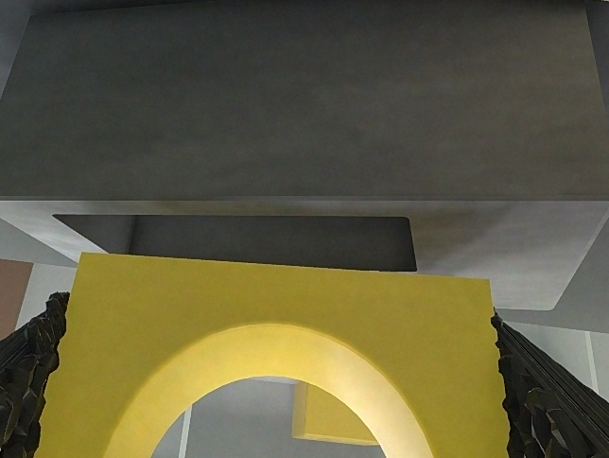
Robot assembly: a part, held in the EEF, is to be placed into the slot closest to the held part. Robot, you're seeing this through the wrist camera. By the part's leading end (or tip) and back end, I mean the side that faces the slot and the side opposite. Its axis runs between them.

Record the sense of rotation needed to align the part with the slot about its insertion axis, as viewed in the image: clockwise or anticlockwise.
anticlockwise

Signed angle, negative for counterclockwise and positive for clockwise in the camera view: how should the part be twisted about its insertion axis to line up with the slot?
-14°

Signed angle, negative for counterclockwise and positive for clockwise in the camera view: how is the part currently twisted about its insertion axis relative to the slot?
14°

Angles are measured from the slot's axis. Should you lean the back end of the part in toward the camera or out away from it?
away

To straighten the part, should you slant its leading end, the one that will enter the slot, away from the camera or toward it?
toward

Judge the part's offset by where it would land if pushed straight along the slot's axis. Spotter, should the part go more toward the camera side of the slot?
No

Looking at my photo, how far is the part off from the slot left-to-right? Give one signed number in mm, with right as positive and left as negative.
+7.5 mm
